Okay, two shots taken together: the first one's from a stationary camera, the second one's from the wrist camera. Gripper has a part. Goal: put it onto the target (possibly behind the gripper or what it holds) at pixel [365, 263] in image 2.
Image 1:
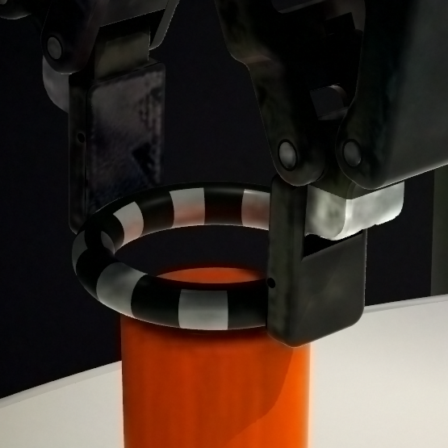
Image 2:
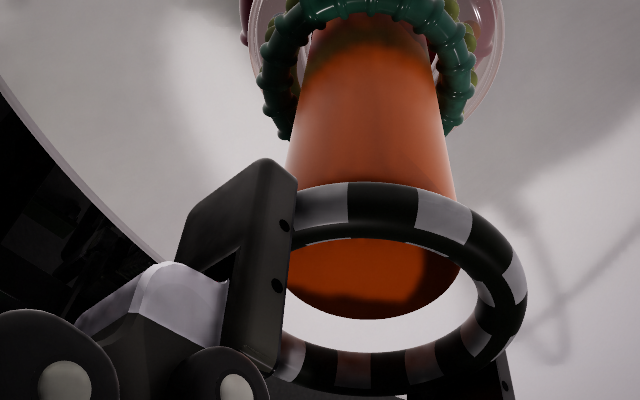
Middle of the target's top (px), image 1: [216, 295]
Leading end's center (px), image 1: [215, 273]
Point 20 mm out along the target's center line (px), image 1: [216, 206]
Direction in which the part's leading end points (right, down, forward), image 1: [-0.03, 0.91, 0.42]
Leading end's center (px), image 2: [364, 284]
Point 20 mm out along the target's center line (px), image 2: [364, 344]
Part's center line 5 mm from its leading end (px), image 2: [364, 305]
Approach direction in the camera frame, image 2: [0.07, -0.63, 0.77]
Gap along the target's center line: 5 mm
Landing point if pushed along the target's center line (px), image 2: [364, 265]
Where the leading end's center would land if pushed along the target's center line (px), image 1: [215, 296]
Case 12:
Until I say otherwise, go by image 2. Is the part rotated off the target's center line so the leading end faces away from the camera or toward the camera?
Toward
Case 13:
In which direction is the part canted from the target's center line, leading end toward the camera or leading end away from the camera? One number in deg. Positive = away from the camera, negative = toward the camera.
-4
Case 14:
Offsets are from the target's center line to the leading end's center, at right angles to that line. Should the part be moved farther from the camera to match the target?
No
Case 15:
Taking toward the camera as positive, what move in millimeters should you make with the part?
1 mm
